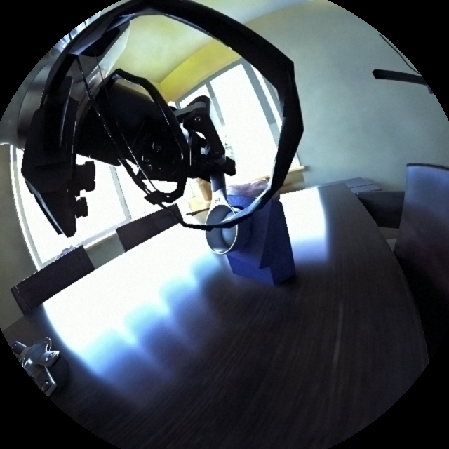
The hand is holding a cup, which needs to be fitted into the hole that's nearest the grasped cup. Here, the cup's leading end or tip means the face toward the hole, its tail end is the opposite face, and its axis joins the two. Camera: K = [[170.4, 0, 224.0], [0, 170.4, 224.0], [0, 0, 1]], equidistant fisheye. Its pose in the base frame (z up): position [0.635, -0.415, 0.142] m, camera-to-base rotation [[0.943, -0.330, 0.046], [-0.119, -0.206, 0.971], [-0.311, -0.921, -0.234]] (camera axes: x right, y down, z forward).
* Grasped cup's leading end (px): [234, 229]
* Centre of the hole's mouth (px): [235, 227]
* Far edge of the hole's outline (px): [220, 227]
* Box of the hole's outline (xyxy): [220, 205, 252, 249]
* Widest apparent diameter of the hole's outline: 44 px
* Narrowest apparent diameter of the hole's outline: 32 px
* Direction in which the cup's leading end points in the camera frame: [0.75, 0.06, 0.66]
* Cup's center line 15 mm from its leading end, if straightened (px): [225, 229]
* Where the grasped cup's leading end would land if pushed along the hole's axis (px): [235, 229]

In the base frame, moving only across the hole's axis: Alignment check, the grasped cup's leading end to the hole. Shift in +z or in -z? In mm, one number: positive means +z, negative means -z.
3

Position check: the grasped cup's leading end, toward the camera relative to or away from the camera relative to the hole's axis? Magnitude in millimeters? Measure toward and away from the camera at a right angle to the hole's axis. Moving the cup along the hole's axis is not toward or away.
1 mm toward

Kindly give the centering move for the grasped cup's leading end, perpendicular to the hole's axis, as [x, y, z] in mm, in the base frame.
[0.5, 1.4, 2.7]

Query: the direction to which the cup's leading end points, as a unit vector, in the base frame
[0.72, 0.53, -0.45]
